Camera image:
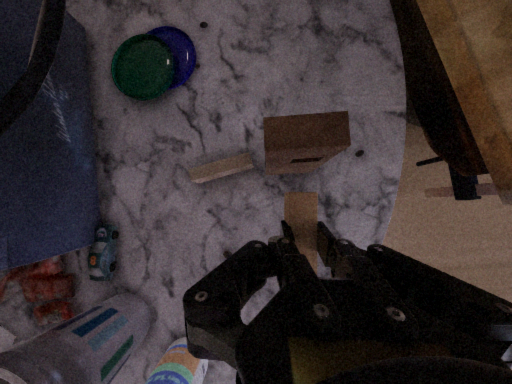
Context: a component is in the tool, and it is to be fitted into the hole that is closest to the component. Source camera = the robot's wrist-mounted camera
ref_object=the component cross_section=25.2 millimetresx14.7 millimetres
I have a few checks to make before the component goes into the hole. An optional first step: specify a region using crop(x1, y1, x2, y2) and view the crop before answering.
crop(220, 120, 360, 260)
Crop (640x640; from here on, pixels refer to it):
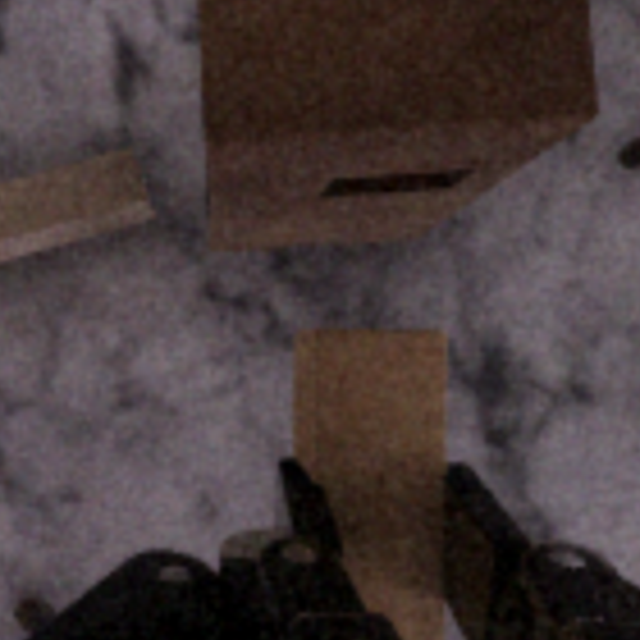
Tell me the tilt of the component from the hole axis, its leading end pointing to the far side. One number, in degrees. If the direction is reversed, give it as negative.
-0.1
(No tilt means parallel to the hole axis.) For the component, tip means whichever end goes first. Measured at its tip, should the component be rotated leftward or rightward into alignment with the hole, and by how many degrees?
Leftward, 4.3°
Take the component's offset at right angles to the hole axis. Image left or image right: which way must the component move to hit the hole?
Image right
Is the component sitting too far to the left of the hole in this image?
Yes
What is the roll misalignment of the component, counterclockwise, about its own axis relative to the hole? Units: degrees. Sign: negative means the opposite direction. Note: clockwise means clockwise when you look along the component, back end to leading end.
-11.0
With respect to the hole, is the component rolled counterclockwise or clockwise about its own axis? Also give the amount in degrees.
Clockwise, 11.0°
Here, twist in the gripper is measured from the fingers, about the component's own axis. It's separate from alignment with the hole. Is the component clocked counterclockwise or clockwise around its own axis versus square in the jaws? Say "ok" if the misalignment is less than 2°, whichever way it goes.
Clockwise
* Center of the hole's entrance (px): [393, 184]
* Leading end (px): [368, 331]
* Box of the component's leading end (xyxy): [293, 328, 447, 333]
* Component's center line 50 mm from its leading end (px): [366, 593]
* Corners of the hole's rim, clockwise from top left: [330, 179], [475, 169], [451, 189], [319, 197]
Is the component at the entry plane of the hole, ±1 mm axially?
No
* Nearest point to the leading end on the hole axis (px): [403, 328]
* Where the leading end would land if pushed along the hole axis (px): [358, 188]
